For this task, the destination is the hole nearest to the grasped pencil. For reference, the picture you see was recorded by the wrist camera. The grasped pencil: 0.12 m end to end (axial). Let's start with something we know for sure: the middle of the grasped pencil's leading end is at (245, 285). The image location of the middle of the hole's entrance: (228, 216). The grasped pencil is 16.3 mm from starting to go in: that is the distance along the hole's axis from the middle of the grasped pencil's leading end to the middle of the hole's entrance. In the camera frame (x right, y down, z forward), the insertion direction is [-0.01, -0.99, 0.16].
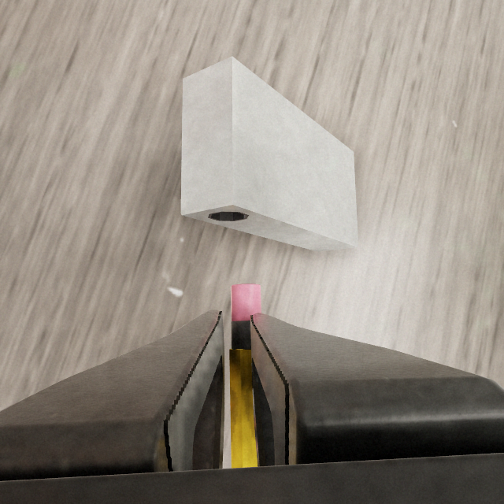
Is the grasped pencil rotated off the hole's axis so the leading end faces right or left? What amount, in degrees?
1 degree left
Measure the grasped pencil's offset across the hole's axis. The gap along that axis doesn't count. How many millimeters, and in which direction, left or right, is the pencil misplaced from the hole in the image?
4 mm, right
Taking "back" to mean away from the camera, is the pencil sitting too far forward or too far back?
too far back
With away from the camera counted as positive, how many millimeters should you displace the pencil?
-8 mm
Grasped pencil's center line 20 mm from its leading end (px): (247, 364)
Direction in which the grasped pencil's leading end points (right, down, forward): [-0.03, -0.98, 0.17]
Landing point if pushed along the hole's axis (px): (244, 223)
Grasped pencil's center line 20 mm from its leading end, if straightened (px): (246, 364)
